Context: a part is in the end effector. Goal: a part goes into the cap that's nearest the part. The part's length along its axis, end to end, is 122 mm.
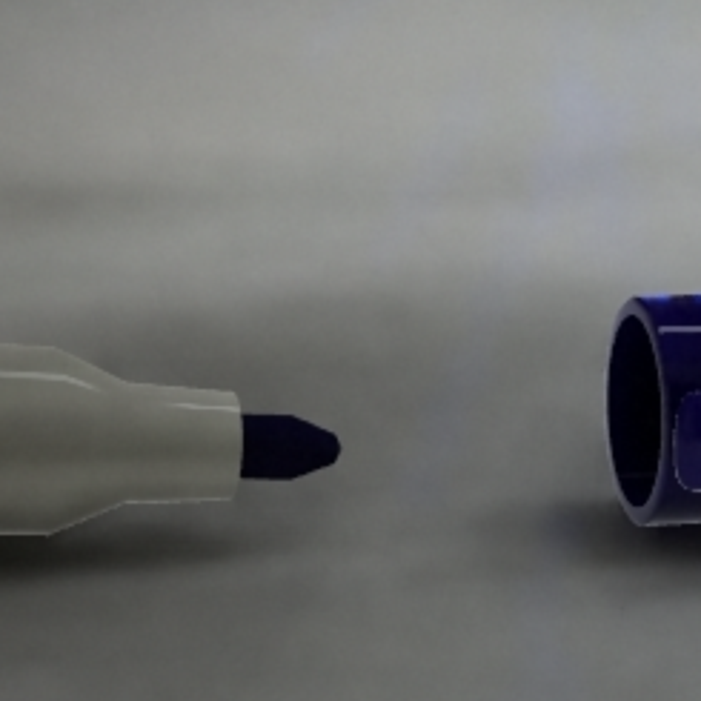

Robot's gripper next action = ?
Swing the part's rear end 4° toward the bottom of the picture, pivoting on its leading end. Then slide it straight in.
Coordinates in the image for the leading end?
[341, 449]
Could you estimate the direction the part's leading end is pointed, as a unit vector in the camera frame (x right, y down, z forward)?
[0.93, 0.03, 0.35]
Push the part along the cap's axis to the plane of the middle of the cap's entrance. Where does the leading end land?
[631, 438]
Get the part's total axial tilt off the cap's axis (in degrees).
4°
